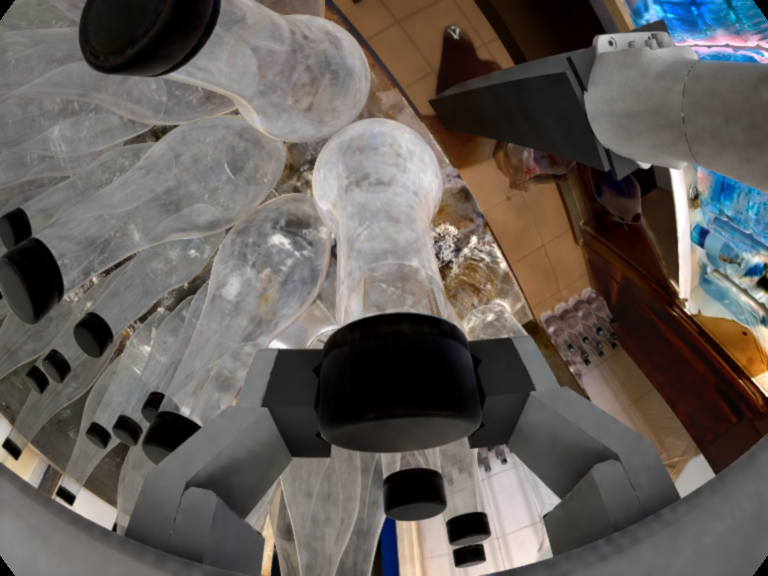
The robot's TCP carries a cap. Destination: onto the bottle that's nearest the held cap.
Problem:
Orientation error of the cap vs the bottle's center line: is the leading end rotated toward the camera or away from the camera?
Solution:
toward
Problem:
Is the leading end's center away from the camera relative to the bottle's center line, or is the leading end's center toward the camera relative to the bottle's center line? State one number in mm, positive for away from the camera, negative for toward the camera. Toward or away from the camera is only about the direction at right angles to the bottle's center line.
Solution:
-3.0
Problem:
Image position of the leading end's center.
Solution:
(395, 354)
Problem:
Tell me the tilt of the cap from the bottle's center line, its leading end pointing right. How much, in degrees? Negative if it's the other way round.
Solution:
+2
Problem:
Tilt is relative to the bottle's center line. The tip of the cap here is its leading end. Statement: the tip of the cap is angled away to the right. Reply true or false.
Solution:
true
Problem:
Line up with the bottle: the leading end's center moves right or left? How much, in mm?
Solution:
right, 0.2 mm
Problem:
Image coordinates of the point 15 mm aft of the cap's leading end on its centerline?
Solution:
(400, 424)
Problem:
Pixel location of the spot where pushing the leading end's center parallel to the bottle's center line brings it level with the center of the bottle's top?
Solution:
(393, 335)
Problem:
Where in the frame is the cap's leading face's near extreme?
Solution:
(390, 311)
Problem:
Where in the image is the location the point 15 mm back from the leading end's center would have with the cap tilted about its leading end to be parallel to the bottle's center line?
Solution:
(401, 412)
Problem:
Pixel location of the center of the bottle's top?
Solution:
(395, 345)
